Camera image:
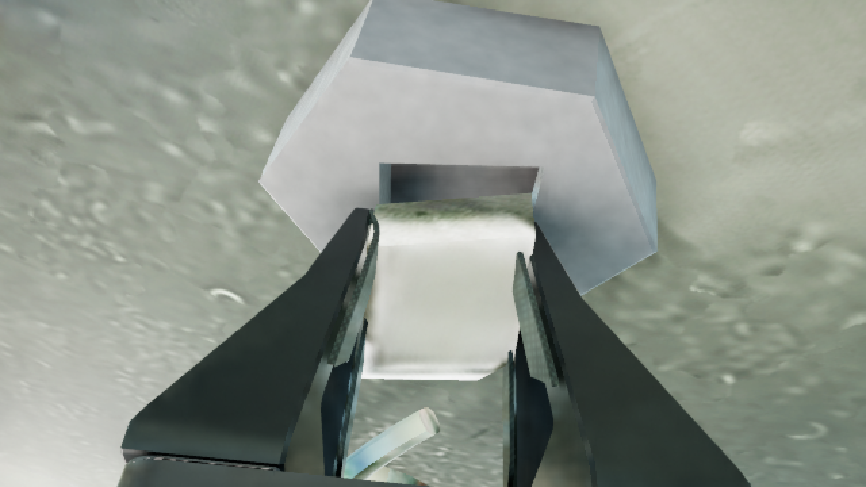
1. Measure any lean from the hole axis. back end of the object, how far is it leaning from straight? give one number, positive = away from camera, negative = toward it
-17°

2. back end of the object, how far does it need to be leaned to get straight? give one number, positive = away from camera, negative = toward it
+17°

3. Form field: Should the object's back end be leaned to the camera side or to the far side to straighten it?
The back end should be leaned 17° to the far side.

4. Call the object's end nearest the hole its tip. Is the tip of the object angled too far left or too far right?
Too far left

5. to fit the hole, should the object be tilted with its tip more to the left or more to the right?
right

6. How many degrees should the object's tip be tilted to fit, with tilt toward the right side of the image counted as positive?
5°
